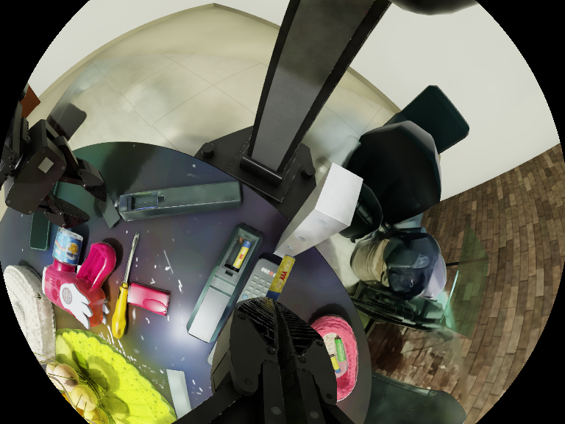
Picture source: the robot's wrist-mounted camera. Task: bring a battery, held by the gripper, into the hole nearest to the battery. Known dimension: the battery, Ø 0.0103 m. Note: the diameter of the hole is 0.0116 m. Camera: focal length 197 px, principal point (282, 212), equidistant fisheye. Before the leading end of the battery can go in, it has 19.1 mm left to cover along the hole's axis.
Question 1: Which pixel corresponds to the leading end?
(290, 256)

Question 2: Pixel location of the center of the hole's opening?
(300, 238)

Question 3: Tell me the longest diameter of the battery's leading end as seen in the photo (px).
12 px

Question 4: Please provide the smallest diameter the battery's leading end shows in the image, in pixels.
3 px

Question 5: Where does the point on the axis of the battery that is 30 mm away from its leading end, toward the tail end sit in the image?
(276, 288)

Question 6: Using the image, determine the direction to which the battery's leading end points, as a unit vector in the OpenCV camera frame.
[0.41, -0.83, 0.39]

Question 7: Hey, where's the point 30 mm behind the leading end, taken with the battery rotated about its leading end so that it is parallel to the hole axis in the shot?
(276, 288)

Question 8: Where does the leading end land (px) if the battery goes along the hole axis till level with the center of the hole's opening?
(298, 237)

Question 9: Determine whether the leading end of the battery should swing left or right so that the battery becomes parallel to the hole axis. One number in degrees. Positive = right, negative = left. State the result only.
0.1

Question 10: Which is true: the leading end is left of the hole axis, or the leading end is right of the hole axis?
Left

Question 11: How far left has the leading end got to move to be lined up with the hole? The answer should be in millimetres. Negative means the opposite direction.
-2.1

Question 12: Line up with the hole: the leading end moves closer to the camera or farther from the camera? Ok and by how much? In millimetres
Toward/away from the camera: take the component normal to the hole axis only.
Can't tell exactly from this view: probably between 2.0 mm closer and 12.0 mm farther. I'd look again from closer, or from another side.

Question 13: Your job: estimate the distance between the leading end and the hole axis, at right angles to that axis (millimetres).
2.2 mm

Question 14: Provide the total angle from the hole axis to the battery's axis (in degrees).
1.9 degrees
